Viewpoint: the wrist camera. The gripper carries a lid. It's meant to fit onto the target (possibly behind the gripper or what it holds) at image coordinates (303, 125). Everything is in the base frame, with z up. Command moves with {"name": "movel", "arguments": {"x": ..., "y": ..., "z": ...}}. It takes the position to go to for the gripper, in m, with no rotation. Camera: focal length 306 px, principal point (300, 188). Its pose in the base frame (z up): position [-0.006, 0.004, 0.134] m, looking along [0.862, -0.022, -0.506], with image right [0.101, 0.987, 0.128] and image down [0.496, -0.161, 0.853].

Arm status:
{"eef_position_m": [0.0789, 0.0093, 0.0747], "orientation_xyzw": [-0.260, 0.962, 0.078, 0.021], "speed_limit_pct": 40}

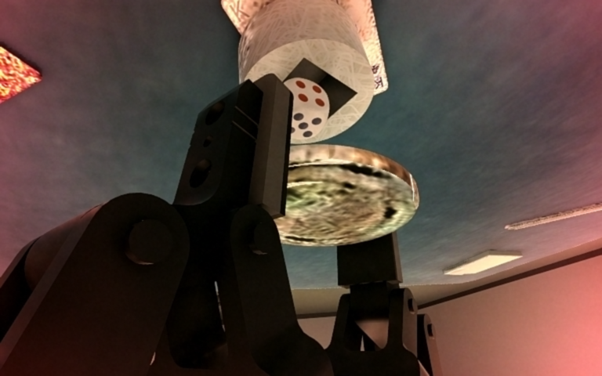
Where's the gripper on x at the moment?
0.0789

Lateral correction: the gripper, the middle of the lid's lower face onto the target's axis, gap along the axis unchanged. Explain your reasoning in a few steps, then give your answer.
Now at [0.0789, 0.0093, 0.0747]
Move by [0.0038, 0.0002, 0.0000]
x: 0.0789 + 0.0038 = 0.0827
y: 0.0093 + 0.0002 = 0.0095
z: 0.0747 + 0.0000 = 0.0747
Answer: {"name": "movel", "arguments": {"x": 0.0827, "y": 0.0095, "z": 0.0747}}

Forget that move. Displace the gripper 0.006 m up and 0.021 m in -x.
{"name": "movel", "arguments": {"x": 0.0579, "y": 0.0093, "z": 0.0807}}
